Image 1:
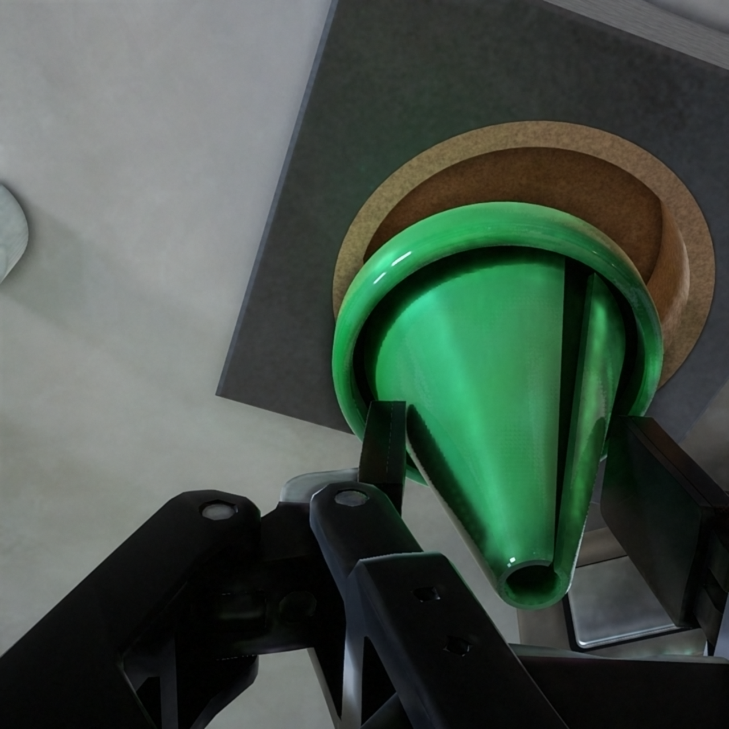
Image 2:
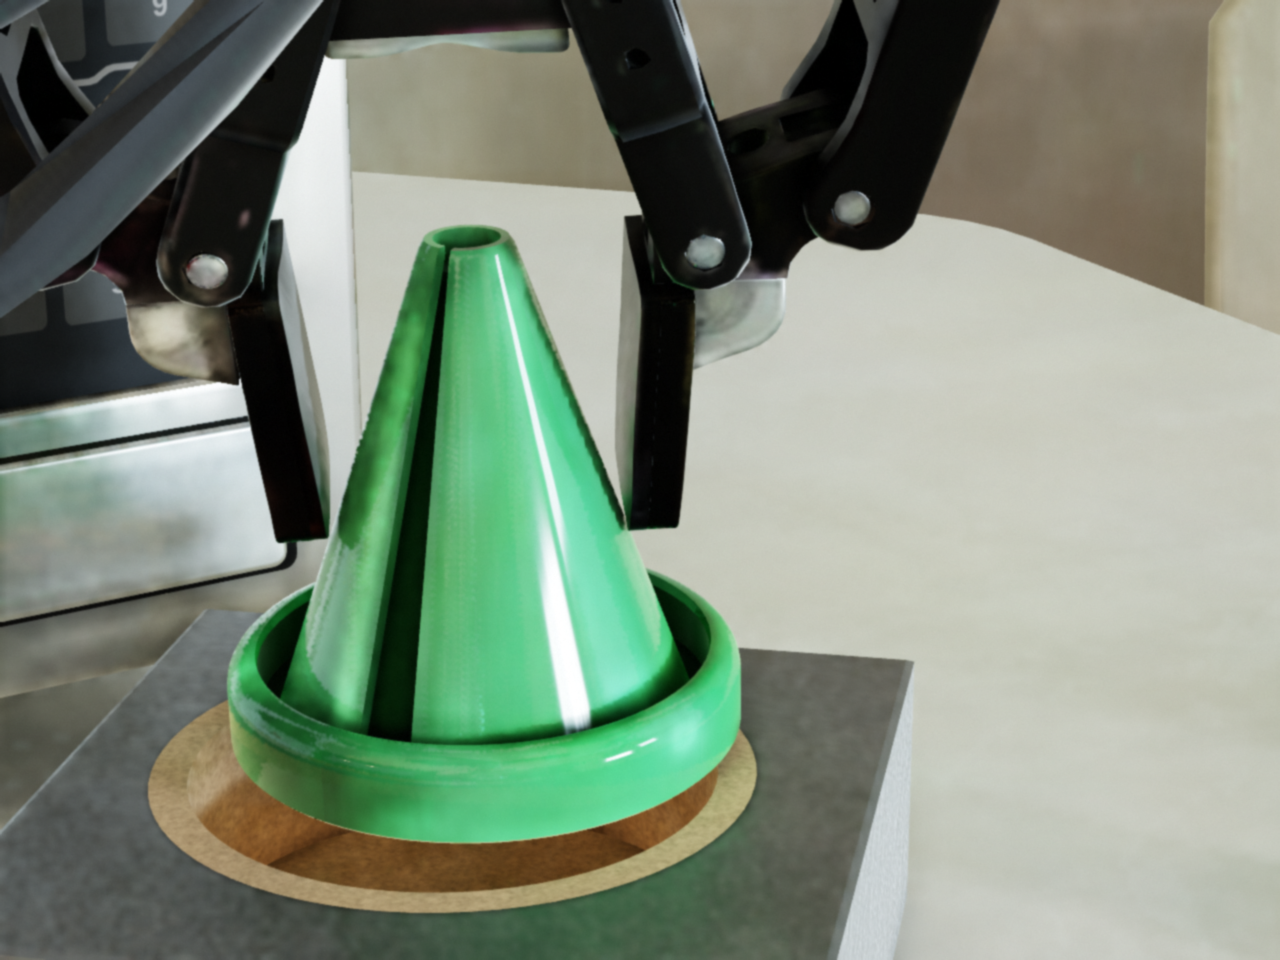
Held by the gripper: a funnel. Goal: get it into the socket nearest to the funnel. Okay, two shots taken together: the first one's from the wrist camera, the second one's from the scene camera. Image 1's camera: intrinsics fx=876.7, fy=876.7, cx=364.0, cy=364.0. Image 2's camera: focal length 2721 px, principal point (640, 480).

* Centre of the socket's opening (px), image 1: (519, 303)
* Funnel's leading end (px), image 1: (491, 348)
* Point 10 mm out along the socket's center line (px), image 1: (524, 328)
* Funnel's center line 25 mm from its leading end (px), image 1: (503, 416)
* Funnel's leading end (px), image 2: (487, 718)
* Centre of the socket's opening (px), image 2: (454, 767)
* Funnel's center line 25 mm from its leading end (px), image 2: (480, 551)
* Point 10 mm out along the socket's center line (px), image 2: (452, 699)
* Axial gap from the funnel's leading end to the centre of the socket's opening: 2.1 mm
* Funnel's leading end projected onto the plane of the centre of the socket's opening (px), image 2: (487, 732)
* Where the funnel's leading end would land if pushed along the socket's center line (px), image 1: (491, 343)

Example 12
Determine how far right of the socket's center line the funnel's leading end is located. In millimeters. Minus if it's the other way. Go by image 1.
-7.4

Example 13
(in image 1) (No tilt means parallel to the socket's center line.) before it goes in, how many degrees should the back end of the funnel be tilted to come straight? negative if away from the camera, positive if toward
-2°

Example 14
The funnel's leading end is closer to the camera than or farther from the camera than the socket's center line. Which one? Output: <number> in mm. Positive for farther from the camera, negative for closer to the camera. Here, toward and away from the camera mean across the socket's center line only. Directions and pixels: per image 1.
9.4

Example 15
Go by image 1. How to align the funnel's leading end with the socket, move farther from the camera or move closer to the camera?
Closer

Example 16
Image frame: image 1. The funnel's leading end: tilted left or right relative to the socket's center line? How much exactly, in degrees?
2° left

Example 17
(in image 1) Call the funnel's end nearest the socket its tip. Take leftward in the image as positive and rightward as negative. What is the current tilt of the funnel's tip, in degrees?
2°
